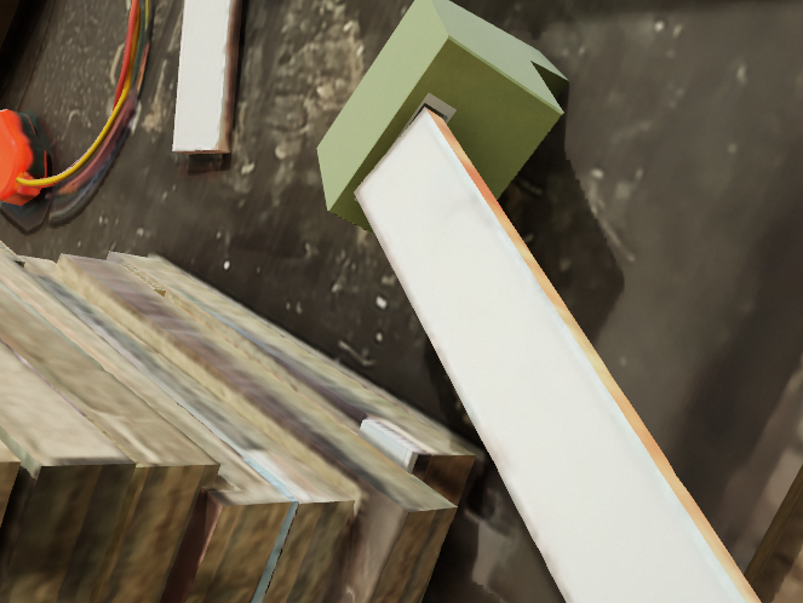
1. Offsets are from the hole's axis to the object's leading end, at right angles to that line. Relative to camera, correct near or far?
Far

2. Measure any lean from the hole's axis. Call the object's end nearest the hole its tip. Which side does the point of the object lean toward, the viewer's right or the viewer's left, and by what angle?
The viewer's left, 8°

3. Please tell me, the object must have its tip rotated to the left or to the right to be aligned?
To the right.

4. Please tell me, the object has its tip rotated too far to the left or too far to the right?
Too far to the left.

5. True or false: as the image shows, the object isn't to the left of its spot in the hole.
False

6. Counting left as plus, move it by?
-1.6 mm

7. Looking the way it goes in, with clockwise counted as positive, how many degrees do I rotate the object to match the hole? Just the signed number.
-5

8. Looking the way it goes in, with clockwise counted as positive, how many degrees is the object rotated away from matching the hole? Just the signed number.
+5

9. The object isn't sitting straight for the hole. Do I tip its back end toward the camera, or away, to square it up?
Toward

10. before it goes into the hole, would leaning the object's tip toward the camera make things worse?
yes
